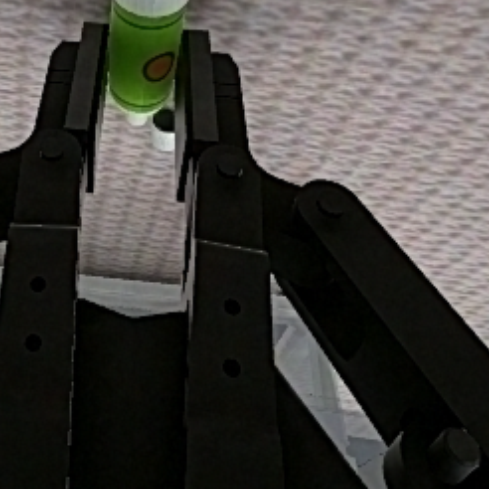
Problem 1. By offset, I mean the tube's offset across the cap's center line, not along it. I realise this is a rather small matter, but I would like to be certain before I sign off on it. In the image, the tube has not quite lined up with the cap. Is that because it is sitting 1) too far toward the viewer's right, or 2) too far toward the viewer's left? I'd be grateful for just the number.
2
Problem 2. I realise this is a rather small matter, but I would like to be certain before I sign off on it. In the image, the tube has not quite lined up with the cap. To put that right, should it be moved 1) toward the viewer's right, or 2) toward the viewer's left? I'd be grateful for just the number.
1
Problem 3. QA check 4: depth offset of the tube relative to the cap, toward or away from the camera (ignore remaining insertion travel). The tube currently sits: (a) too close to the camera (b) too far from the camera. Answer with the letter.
a
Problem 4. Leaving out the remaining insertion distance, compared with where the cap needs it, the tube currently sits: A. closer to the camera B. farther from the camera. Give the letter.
A
